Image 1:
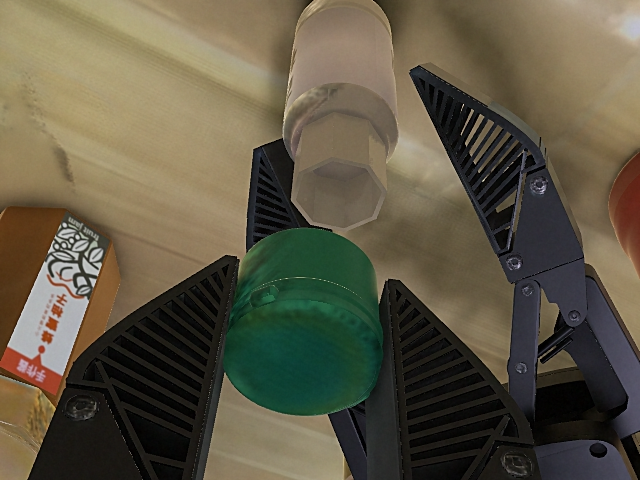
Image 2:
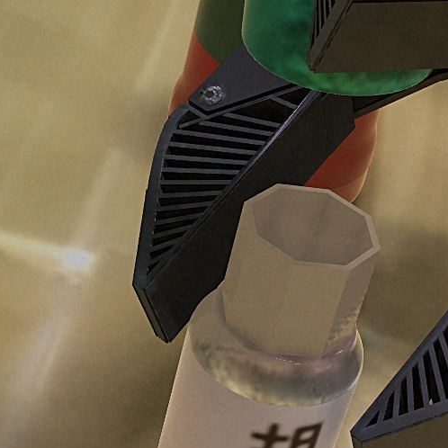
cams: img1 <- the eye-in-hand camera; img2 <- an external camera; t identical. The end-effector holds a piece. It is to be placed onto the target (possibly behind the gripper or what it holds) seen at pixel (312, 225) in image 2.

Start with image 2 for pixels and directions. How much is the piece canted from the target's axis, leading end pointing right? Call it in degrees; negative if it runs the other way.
6
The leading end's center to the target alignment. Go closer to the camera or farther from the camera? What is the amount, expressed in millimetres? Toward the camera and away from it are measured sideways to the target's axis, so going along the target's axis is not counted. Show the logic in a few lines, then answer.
Image 2: leading end at [339, 43], target at [312, 225]
Image 1: leading end at [307, 284], target at [338, 196]
Let g be the gap along the axis, d the offset away from image 2's camera, and s the offset to the right in image 2
s ≈ -4.6 mm
In image 2 it looks 30.6 mm out along the axis: 0.82 g + 0.57 d + 0.01 s = 30.6
In image 1 it looks -6.8 mm across the axis (right is positive): 0.86 d - 0.52 s = -6.8
Solving: g = 44.8 mm, d = -10.7 mm
Answer: Farther, 10.7 mm
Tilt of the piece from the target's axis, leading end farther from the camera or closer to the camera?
Farther
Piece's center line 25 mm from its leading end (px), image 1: [302, 360]
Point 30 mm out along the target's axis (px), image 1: [336, 269]
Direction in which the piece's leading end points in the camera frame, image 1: [0.03, -0.59, 0.81]
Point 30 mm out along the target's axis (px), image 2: [351, 95]
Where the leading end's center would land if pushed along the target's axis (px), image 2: [280, 249]
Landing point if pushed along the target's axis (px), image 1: [315, 169]
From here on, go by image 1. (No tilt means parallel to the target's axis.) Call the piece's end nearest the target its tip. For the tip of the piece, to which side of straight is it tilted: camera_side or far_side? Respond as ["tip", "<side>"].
["tip", "far_side"]
